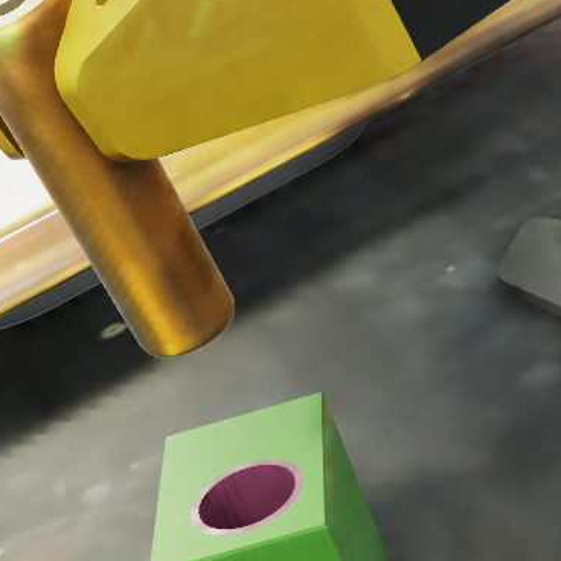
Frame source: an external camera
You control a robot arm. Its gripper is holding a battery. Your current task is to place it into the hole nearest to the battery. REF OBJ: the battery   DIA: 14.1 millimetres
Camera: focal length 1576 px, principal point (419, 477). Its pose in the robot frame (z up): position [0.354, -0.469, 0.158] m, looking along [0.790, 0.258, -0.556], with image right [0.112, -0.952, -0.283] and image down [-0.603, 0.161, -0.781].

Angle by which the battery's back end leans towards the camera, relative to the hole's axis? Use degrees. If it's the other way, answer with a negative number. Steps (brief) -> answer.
If it were straight, the battery would be seen about 64° from end-on
It's seen about 59° from end-on
Its back end leans 64 - 59 = 5° towards the camera, so its leading end points away from the camera
=> 5

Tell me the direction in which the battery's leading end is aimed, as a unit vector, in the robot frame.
[0.12, -0.05, -0.99]

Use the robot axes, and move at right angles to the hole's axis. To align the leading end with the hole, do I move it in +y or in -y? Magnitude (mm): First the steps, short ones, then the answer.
Move right ≈ -2.3 mm, along [0.42, -0.91, 0.00]
Move away from the camera ≈ 2.8 mm, along [0.91, 0.42, 0.00]
y: -2.3 × -0.91 + 2.8 × 0.42 = 3.3 mm
=> +y, 3.3 mm

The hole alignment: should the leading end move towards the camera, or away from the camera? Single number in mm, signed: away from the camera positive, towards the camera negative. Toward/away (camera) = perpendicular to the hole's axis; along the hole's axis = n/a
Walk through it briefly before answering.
Leading end at (189, 325), hole at (246, 496)
Gap along the axis ≈ 30.5 mm
Pushed straight in, it lands at (265, 499)
Its miss has a component of 10.0 px towards the camera
Scale that way ≈ 3.63 px/mm
Offset = 10.0 / 3.63 = 2.8 mm
=> 2.8

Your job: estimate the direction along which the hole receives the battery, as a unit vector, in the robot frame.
[0.00, 0.00, -1.00]

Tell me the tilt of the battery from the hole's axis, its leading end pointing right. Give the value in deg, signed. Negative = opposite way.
5

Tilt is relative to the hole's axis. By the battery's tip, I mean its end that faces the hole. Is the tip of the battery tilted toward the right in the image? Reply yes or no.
yes

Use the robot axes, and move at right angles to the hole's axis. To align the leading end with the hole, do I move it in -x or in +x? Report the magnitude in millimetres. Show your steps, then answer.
Move right ≈ -2.3 mm, along [0.42, -0.91, 0.00]
Move away from the camera ≈ 2.8 mm, along [0.91, 0.42, 0.00]
x: -2.3 × 0.42 + 2.8 × 0.91 = 1.6 mm
=> +x, 1.6 mm

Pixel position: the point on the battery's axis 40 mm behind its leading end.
(44, 72)

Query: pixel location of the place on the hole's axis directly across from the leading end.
(170, 323)
